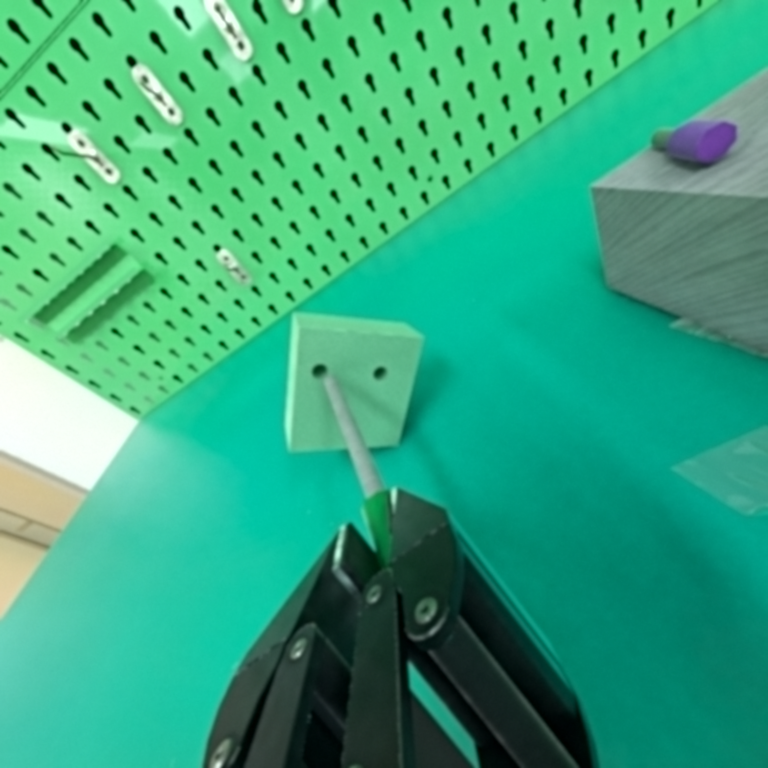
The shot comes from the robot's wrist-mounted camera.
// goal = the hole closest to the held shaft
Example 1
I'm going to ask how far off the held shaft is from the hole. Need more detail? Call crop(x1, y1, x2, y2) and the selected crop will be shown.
crop(260, 340, 360, 440)
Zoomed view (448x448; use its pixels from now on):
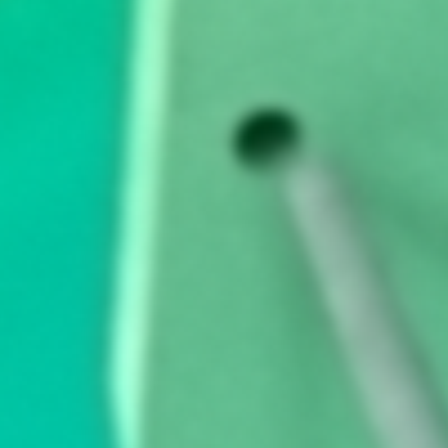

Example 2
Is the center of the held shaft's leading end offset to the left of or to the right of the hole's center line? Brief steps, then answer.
Leading end at [312, 171], hole at [269, 141]
Gap along the axis ≈ 11.8 mm
Pushed straight in, it lands at [296, 137]
Its miss has a component of 26.6 px to the right
Scale that way ≈ 7.1 px/mm
Offset = 26.6 / 7.1 = 3.7 mm
Answer: Right

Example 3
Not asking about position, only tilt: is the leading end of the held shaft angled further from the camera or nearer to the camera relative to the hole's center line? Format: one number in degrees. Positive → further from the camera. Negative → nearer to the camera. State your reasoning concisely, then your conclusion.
Leading end at [312, 171]
50 mm back along its center line: [407, 405]
If it were straight, that would be at [401, 366]
The difference has a component of 39.2 px further from the camera
At about 7.49 px/mm, that's 39.2 / 7.49 = 5.2 mm
Its rear end leans asin(5.2 / 50) = 6° that way, so its leading end points nearer to the camera
Answer: -6

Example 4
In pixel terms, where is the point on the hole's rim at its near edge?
[254, 110]

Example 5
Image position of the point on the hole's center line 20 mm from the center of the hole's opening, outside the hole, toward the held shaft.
[294, 202]

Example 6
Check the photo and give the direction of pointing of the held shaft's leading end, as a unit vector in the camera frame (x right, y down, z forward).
[-0.34, -0.52, 0.78]
